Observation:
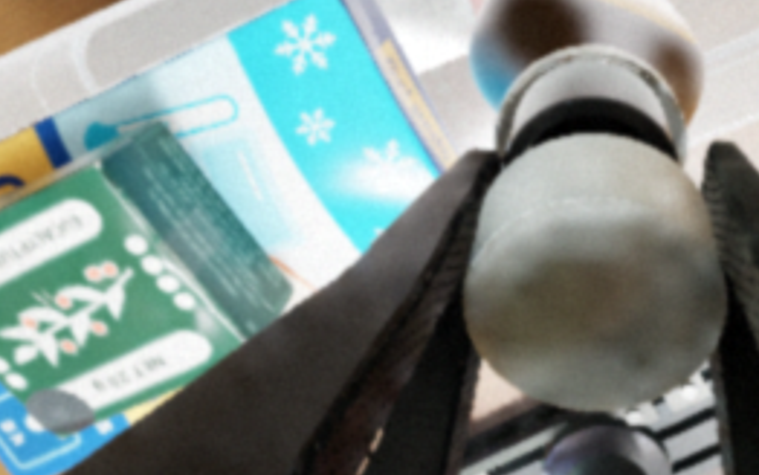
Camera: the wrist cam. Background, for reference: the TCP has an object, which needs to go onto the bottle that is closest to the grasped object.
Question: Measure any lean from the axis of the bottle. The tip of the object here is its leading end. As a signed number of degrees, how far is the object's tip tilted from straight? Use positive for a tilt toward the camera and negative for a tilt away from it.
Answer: +6°
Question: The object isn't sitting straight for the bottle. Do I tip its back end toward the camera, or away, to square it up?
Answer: Toward
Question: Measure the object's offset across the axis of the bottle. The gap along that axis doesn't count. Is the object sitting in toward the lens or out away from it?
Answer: out
